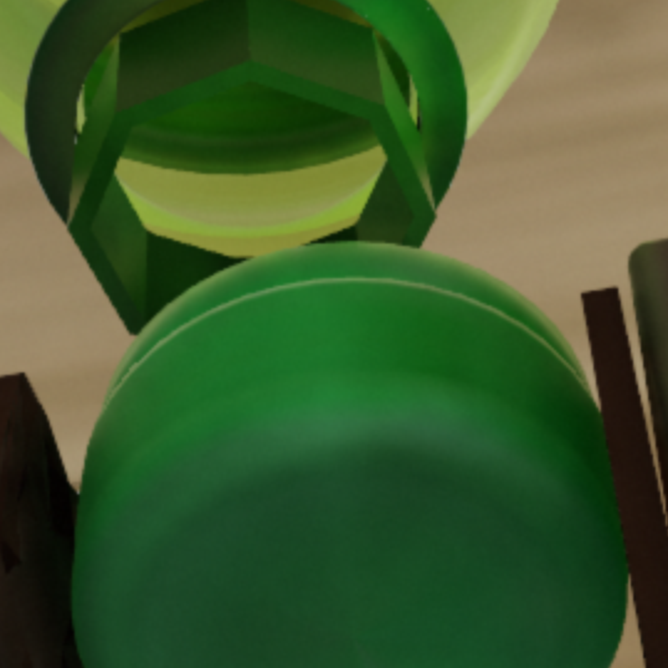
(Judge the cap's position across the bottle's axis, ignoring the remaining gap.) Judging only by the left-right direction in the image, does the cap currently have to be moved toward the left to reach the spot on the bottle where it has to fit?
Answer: Yes
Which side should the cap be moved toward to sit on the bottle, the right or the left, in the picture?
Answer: left
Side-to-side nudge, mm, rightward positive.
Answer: -4.9 mm
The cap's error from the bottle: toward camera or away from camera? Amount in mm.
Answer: Away from camera, 1.4 mm.
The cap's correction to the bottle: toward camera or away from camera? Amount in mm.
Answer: Toward camera, 1.4 mm.
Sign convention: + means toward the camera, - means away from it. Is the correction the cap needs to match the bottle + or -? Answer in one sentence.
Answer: The correction is +.
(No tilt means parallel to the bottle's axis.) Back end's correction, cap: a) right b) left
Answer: a
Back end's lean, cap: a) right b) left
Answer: b
